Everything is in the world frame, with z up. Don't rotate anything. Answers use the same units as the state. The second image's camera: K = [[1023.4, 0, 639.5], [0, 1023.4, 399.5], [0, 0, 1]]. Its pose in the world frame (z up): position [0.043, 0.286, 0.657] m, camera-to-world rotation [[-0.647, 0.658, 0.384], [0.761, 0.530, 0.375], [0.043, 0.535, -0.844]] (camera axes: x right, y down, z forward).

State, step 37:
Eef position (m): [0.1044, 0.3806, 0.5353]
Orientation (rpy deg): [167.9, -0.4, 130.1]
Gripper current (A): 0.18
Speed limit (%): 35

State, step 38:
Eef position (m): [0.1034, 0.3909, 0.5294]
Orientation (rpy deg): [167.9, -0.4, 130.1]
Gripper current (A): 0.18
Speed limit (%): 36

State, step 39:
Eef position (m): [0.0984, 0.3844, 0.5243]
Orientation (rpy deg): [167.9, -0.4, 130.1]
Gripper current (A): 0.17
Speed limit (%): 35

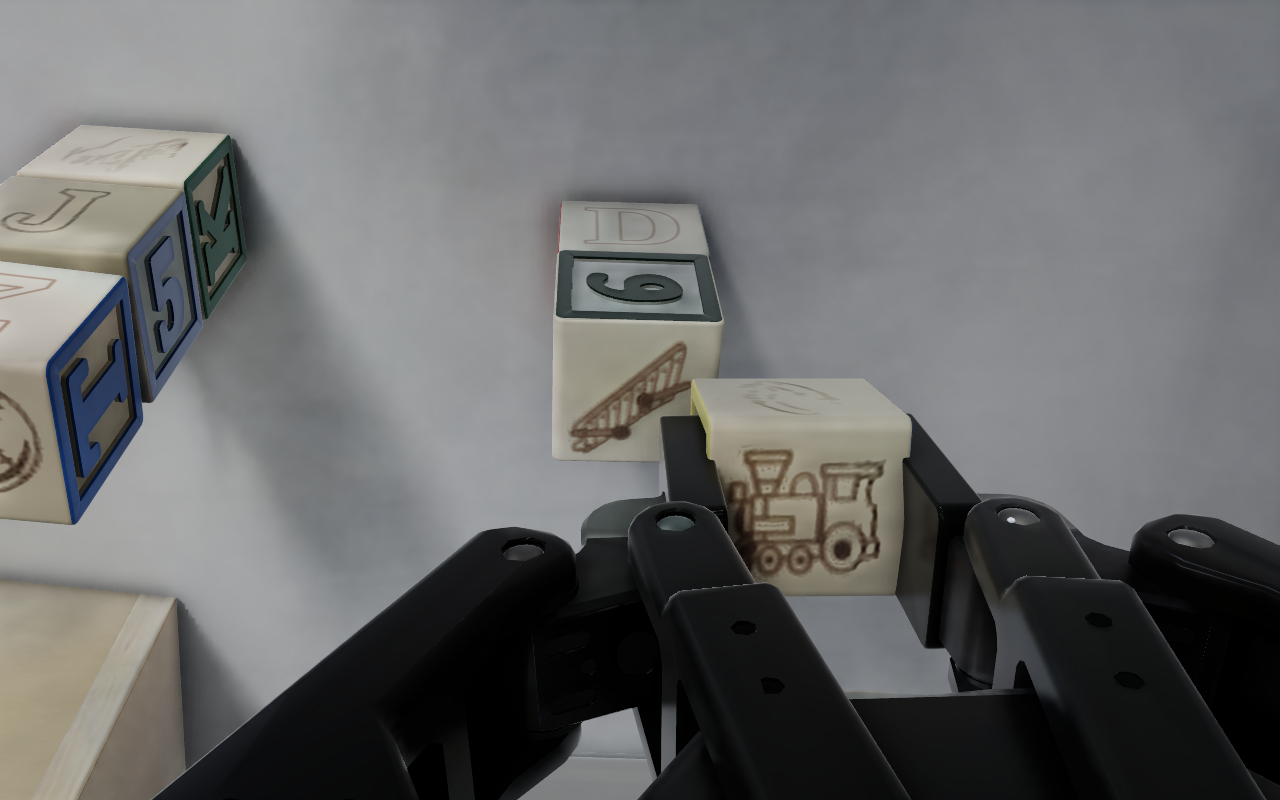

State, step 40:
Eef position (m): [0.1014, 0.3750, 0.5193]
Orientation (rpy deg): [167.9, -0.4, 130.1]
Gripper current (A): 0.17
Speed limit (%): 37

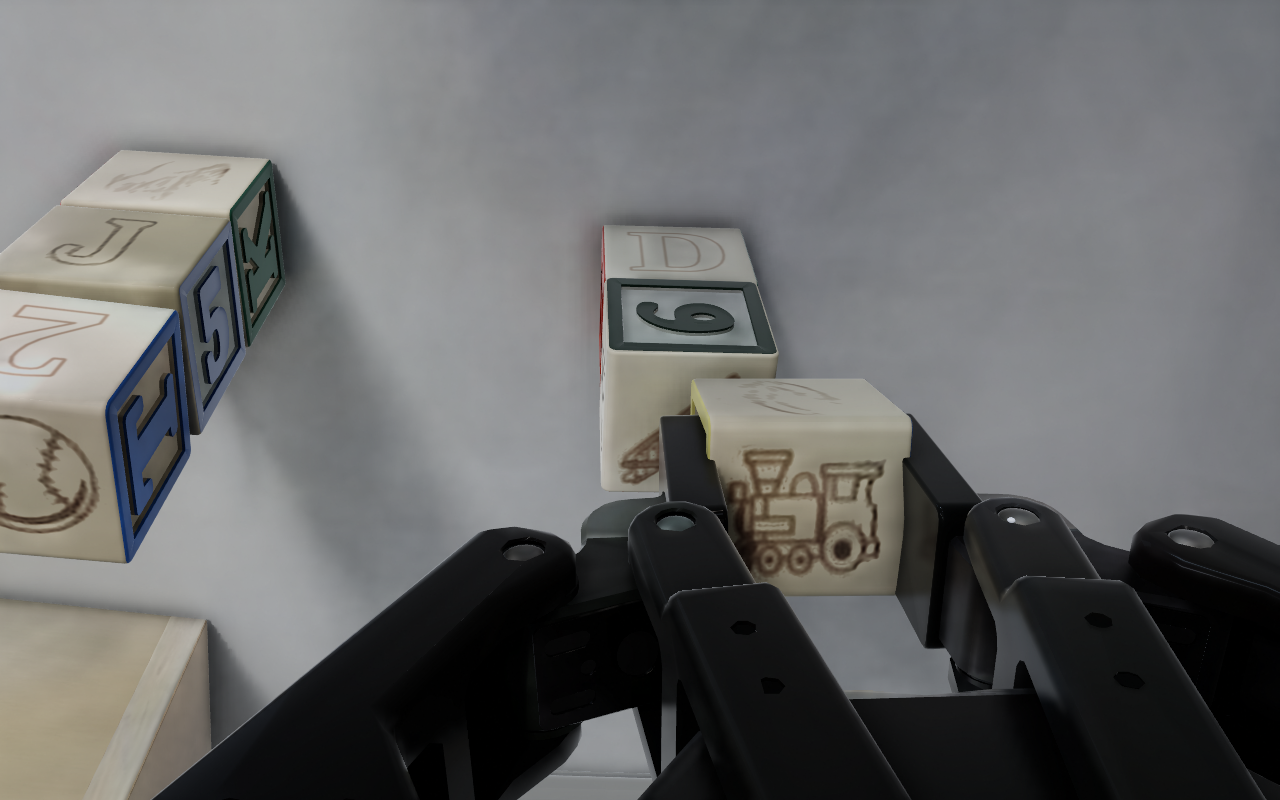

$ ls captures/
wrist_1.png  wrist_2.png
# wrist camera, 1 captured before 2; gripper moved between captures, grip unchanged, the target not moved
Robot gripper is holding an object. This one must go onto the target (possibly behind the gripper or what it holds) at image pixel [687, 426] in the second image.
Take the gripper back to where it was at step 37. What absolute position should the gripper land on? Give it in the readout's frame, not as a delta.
[0.1044, 0.3806, 0.5353]
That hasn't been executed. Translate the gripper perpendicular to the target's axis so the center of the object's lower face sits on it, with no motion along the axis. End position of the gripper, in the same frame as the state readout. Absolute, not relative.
[0.1096, 0.3626, 0.5193]
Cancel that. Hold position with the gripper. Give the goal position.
[0.1014, 0.3750, 0.5193]
